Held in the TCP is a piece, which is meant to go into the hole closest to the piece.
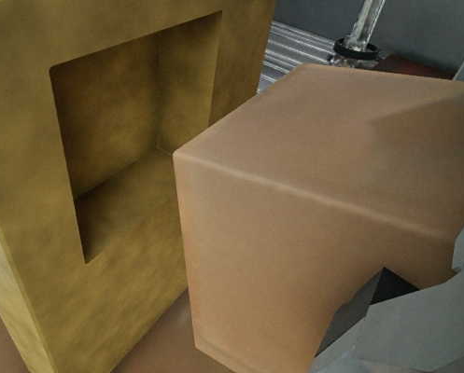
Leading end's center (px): [249, 201]
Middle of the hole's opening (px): [153, 138]
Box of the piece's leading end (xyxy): [169, 61, 301, 347]
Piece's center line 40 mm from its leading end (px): [412, 257]
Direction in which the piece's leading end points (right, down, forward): [-0.82, -0.28, 0.50]
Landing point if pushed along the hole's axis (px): [152, 149]
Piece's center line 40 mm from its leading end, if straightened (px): [399, 281]
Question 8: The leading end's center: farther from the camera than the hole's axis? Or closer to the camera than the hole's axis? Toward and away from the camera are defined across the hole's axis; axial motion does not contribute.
Farther
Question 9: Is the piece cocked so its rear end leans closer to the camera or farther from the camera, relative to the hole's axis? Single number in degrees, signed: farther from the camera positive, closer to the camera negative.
-7.0
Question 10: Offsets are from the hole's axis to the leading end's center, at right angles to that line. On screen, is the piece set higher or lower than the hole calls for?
lower
